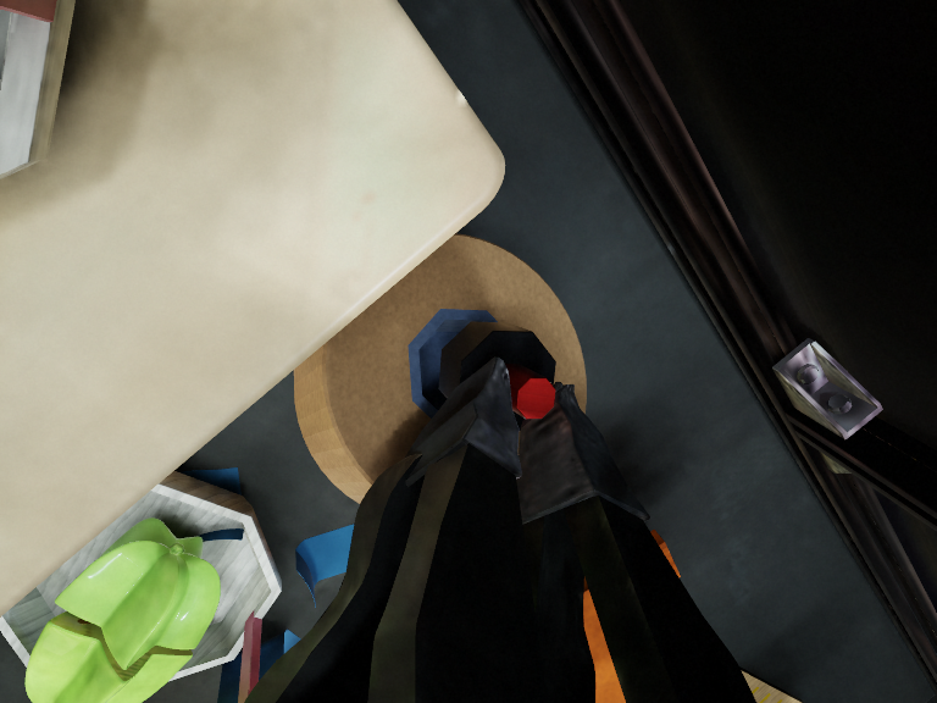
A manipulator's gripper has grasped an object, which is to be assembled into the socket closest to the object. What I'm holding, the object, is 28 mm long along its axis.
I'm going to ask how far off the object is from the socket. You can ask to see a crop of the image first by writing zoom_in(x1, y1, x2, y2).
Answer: zoom_in(350, 220, 590, 460)
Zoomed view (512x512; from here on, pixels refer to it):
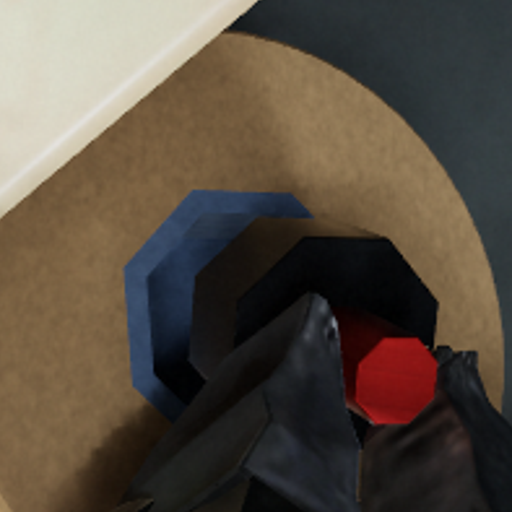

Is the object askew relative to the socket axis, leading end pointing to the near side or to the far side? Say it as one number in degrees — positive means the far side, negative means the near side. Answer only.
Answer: 13
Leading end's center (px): (286, 318)
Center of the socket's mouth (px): (255, 324)
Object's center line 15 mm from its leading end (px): (340, 348)
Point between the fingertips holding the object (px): (366, 340)
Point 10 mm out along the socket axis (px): (294, 309)
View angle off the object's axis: 26 degrees
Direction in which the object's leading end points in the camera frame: [-0.36, -0.19, 0.92]
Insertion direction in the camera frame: [-0.46, 0.20, 0.87]
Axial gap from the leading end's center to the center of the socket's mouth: 7.3 mm
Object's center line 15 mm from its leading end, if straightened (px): (353, 294)
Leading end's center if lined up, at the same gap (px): (283, 313)
